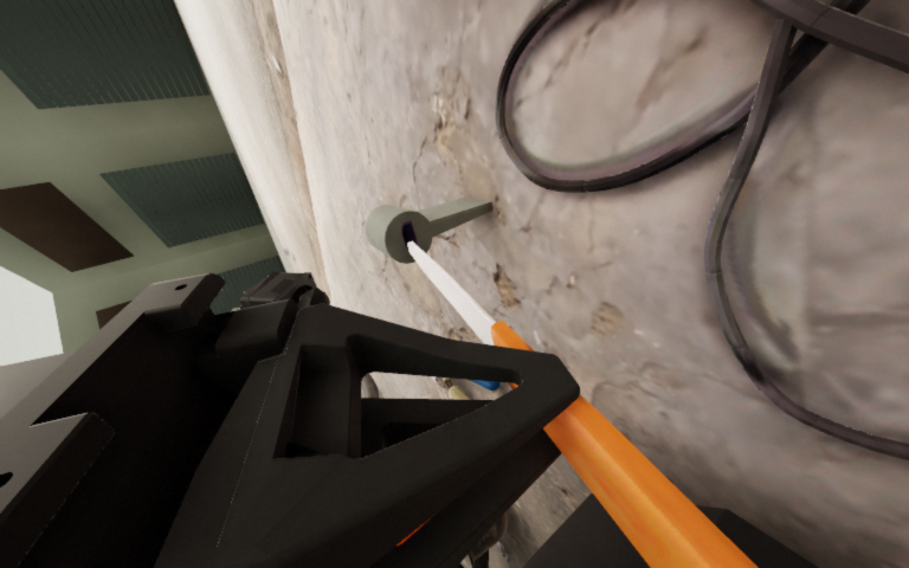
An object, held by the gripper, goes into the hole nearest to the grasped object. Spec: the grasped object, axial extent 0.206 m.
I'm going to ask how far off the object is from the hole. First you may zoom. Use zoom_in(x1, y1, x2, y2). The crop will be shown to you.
zoom_in(370, 170, 490, 290)
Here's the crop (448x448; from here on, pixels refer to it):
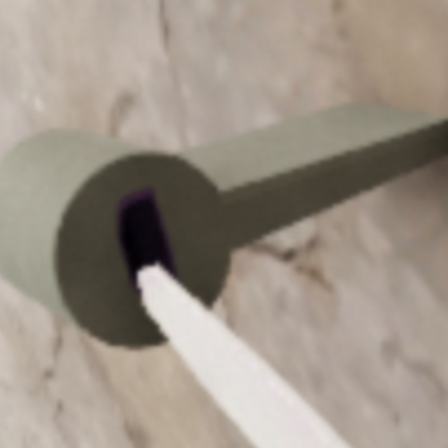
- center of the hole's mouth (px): (147, 253)

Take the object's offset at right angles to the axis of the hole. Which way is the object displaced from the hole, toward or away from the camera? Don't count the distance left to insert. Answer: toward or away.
toward

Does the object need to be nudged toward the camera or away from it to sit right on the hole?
Away from it
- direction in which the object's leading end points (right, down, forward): [-0.43, -0.45, 0.78]
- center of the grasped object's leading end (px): (145, 287)

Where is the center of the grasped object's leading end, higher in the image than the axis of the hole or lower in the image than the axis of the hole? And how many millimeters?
lower, 5.7 mm

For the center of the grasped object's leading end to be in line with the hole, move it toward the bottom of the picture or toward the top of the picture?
up

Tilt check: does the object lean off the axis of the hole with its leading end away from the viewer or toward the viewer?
away

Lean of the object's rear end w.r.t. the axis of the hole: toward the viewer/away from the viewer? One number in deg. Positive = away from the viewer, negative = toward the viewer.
-3

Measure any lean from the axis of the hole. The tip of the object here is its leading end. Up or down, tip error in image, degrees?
Up 10°

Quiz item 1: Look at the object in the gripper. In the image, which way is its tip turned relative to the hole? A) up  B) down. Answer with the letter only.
A
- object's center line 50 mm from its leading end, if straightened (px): (307, 367)
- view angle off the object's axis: 28 deg
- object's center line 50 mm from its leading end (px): (262, 419)
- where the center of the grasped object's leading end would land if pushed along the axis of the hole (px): (113, 272)
